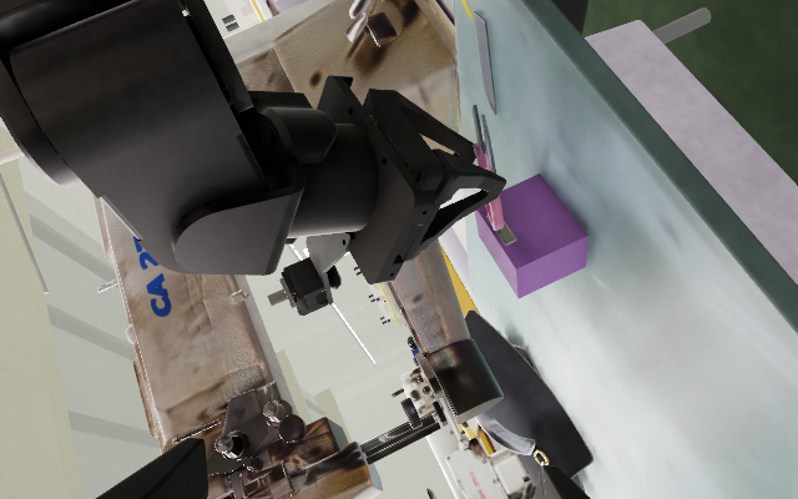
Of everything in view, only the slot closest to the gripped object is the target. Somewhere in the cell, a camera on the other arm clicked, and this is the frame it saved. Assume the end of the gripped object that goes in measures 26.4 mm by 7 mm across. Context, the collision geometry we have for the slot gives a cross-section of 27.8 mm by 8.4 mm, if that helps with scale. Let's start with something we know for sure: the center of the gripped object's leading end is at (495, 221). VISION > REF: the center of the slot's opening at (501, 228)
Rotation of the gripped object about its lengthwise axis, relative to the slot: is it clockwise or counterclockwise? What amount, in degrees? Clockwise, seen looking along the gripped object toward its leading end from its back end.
Clockwise, 10°

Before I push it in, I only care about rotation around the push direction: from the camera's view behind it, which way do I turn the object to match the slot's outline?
Counterclockwise

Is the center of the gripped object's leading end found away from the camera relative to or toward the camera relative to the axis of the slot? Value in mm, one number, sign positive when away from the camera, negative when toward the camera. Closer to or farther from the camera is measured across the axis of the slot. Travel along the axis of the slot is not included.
-1.7

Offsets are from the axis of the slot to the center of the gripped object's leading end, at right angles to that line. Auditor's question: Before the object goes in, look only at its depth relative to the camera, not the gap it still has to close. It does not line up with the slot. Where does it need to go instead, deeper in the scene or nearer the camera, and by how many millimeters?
Deeper in the scene, 1.7 mm

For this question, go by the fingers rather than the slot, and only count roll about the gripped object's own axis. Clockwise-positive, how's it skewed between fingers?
+15°

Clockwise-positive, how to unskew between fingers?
-15°
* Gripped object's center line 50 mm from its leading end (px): (487, 175)
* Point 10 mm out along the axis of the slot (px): (500, 219)
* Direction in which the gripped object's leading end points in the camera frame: [0.23, 0.56, 0.80]
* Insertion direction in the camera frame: [0.21, 0.55, 0.81]
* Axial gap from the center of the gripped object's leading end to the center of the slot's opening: 10.4 mm
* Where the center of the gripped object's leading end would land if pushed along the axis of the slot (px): (496, 230)
